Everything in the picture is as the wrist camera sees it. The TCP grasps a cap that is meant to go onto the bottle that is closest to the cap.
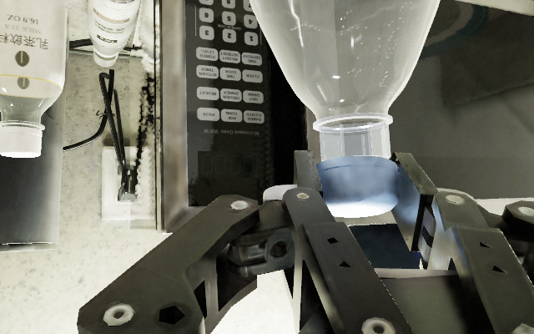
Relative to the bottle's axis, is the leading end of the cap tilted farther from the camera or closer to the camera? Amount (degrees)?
Farther, 12 degrees
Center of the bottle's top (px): [354, 160]
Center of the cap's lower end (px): [353, 169]
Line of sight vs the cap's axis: 72 degrees
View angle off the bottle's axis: 83 degrees
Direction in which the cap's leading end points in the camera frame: [0.02, -0.95, 0.32]
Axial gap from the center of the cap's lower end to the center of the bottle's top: 3.1 mm
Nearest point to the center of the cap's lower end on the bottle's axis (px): [355, 168]
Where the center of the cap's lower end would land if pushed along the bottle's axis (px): [352, 161]
